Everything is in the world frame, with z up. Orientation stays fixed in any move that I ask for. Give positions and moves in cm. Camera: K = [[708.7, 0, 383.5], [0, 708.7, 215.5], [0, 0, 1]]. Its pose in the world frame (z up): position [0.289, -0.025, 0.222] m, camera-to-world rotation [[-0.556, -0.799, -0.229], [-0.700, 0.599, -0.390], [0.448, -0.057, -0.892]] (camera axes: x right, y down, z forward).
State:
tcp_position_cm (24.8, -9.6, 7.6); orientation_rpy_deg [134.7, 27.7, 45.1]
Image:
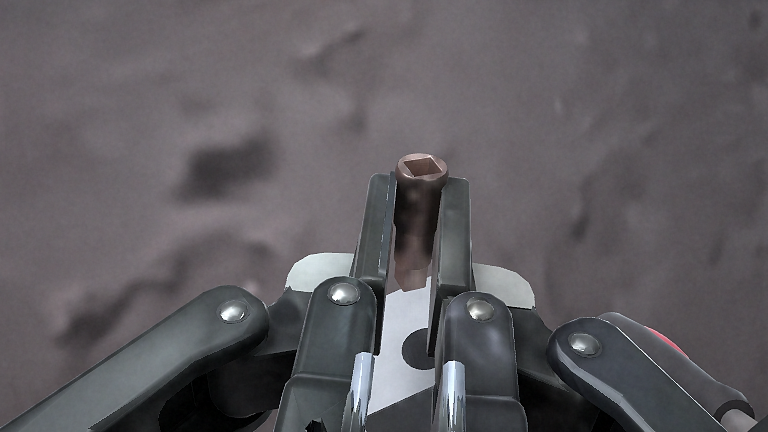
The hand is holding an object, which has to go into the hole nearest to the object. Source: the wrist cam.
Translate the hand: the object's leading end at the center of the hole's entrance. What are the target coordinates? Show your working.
Now at (24.8, -9.6, 7.6)
Move by (-2.0, 0.3, -0.9)
x: 24.8 - 2.0 = 22.8
y: -9.6 + 0.3 = -9.3
z: 7.6 - 0.9 = 6.7
=> (22.8, -9.3, 6.7)
